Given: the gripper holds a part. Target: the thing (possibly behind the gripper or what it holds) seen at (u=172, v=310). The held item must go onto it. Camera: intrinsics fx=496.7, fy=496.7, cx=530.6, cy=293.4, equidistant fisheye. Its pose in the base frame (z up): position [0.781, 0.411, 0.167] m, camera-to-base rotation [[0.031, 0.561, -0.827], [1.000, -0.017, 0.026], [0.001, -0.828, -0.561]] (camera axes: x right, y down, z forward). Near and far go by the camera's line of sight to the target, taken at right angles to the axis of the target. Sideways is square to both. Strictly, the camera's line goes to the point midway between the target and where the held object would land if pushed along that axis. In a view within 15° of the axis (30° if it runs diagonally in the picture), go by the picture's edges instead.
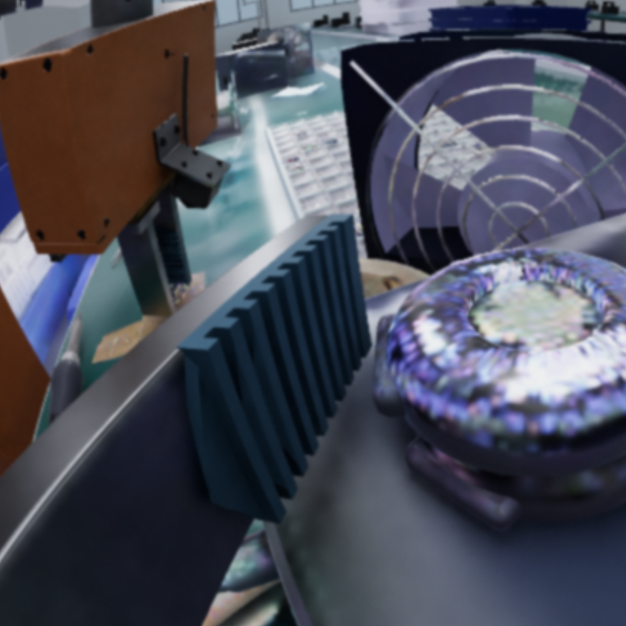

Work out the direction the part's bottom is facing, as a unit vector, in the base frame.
[-0.07, -0.07, -1.00]
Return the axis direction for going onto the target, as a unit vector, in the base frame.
[0.00, 0.00, -1.00]
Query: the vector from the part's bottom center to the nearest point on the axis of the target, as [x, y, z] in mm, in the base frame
[2.2, 1.1, 0.0]
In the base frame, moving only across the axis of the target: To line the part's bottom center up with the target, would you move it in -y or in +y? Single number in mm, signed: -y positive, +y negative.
-1.1
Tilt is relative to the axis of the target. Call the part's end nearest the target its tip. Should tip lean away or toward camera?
toward
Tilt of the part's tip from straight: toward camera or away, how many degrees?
Away, 5°
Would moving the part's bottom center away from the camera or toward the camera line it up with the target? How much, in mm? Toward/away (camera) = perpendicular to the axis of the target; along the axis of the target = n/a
Unclear from this view: probably between 9.0 mm toward and 0.0 mm. A closer look or another angle would help.
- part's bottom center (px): (167, 295)
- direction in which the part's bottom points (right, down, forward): [-0.07, 0.79, 0.61]
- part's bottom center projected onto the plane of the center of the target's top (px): (172, 308)
